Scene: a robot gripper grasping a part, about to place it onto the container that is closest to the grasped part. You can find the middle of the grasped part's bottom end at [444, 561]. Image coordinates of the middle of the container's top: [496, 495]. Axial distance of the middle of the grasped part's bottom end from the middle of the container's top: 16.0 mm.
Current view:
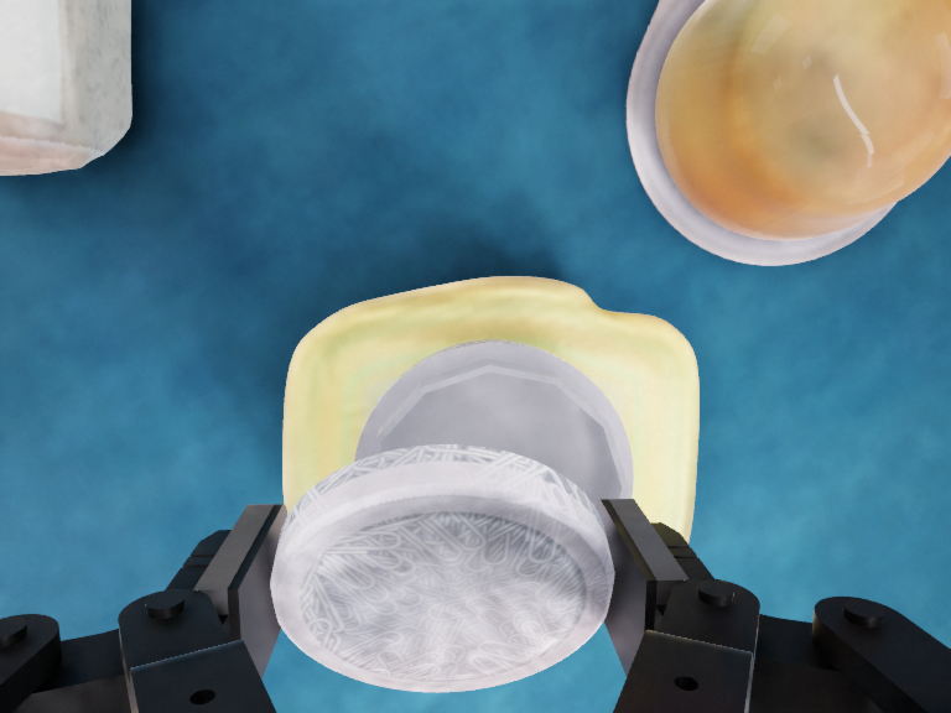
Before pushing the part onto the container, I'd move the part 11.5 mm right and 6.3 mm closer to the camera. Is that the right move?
No. Tilt the part's rear end 28° closer to the camera, pivoting on its leading end. Then make that move, and push it straight on.
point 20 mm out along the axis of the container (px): [503, 533]
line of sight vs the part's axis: 53°
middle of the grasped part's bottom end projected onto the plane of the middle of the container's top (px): [444, 528]
